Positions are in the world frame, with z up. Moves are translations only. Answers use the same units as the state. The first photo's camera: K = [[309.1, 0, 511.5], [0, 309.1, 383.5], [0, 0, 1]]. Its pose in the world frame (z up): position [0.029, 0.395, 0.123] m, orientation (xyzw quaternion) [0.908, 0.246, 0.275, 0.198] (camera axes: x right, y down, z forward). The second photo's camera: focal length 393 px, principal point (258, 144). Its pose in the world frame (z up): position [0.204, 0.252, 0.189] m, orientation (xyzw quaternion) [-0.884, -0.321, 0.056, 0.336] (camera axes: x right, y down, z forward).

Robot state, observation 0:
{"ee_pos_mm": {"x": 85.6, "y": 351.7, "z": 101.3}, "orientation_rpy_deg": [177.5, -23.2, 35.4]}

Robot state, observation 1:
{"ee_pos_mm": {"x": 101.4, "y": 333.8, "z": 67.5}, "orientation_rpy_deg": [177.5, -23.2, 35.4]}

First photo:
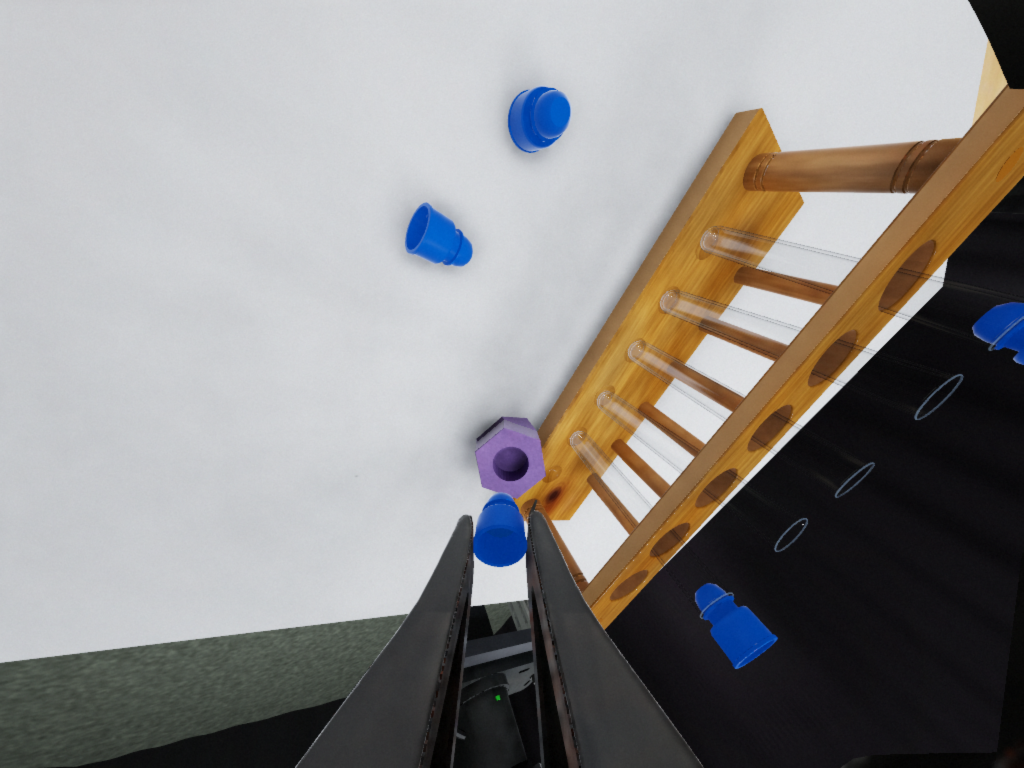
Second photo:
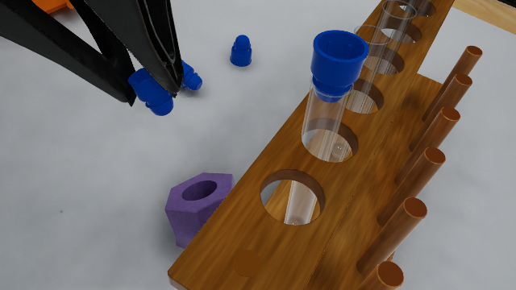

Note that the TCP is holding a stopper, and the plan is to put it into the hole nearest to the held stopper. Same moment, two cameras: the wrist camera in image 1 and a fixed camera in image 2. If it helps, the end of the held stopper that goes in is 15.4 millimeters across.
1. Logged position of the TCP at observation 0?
{"x": 85.6, "y": 351.7, "z": 101.3}

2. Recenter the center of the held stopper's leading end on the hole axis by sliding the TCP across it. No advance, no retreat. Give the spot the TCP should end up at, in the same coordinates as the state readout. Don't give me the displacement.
{"x": 105.9, "y": 333.8, "z": 70.3}

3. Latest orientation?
[177.5, -23.2, 35.4]
